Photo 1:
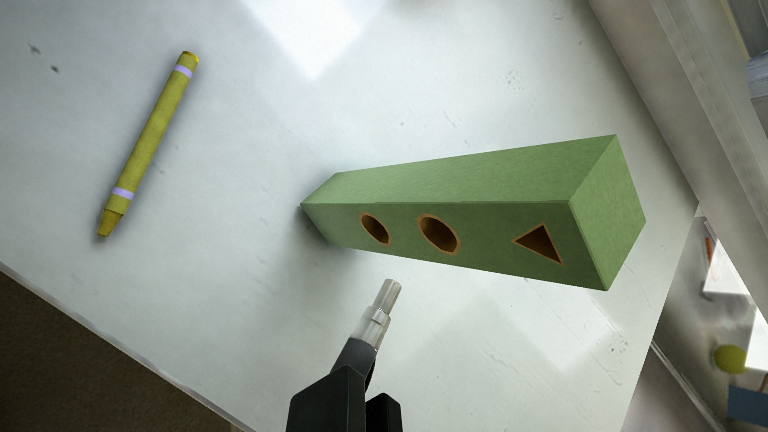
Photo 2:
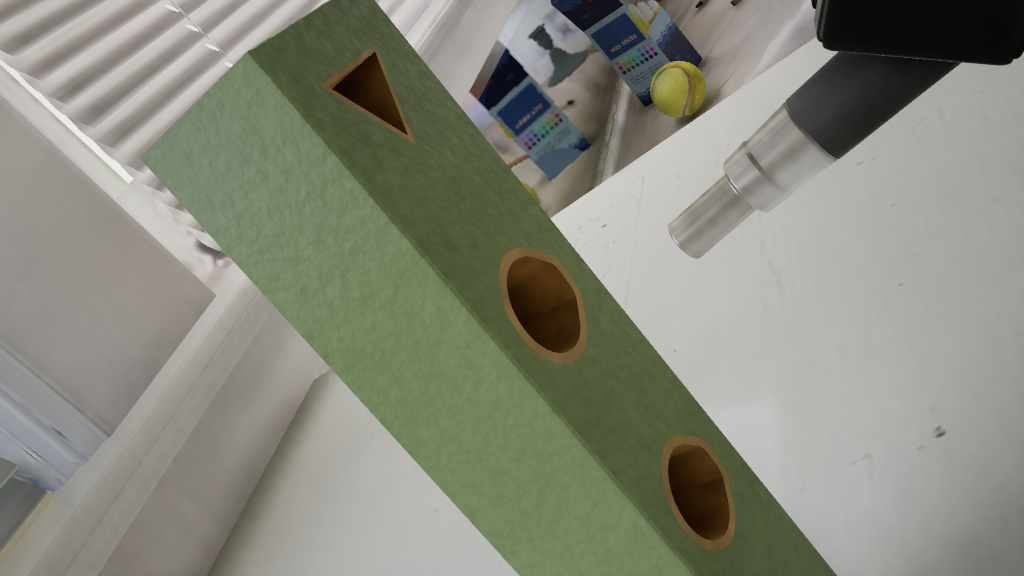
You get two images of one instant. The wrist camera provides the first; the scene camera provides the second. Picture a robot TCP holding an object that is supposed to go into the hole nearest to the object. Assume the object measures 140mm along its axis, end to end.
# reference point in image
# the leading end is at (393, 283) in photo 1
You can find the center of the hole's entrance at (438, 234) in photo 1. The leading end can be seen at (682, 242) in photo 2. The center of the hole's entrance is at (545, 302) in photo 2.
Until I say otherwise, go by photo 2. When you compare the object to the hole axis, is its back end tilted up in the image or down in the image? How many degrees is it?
12.2° up

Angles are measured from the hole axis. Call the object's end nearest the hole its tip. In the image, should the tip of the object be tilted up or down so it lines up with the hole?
up

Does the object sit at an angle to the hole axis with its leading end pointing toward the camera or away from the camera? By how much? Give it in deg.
7.4° toward

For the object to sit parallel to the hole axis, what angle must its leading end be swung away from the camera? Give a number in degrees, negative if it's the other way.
7.4

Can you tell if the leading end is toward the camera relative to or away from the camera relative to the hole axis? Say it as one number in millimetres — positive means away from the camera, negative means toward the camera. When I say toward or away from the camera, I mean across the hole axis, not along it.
1.3

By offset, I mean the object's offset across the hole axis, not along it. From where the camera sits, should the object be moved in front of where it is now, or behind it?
in front

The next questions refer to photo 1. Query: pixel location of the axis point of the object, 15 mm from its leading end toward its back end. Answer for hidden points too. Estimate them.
(373, 324)

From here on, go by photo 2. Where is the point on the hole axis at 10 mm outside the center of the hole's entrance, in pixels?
(596, 274)

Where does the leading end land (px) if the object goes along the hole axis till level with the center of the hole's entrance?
(555, 310)

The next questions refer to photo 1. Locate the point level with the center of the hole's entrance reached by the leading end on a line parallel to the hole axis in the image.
(435, 236)
